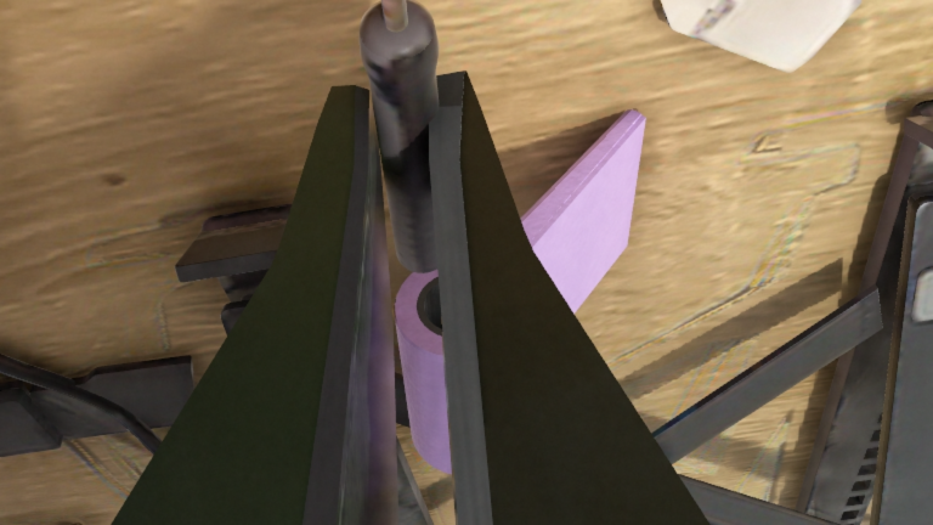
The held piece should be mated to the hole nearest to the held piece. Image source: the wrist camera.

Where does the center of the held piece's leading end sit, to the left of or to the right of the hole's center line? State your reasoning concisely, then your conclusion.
Leading end at (422,250), hole at (459,304)
Gap along the axis ≈ 18.2 mm
Pushed straight in, it lands at (429,322)
Its miss has a component of 30.5 px to the left
Scale that way ≈ 5.91 px/mm
Offset = 30.5 / 5.91 = 5.2 mm
Answer: left
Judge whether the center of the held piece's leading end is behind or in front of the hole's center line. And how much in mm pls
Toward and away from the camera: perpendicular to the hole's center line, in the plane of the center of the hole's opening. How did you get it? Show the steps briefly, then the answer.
Leading end at (422,250), hole at (459,304)
Gap along the axis ≈ 18.2 mm
Pushed straight in, it lands at (429,322)
Its miss has a component of 16.0 px toward the viewer
Scale that way ≈ 4.67 px/mm
Offset = 16.0 / 4.67 = 3.4 mm
Answer: in front, 3.4 mm
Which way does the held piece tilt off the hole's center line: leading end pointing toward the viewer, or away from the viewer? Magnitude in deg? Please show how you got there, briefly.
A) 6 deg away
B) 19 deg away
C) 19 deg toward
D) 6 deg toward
If it were straight, the held piece would be seen about 42° from end-on
It's seen about 23° from end-on
Its back end leans 42 - 23 = 19° toward the viewer, so its leading end points away from the viewer
Answer: B
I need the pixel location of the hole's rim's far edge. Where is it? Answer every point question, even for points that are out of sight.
(456,277)
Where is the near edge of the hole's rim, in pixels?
(461,332)
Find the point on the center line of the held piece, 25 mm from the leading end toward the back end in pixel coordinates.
(414,176)
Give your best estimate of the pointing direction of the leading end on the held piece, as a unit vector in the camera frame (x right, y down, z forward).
[0.00, 0.37, 0.93]
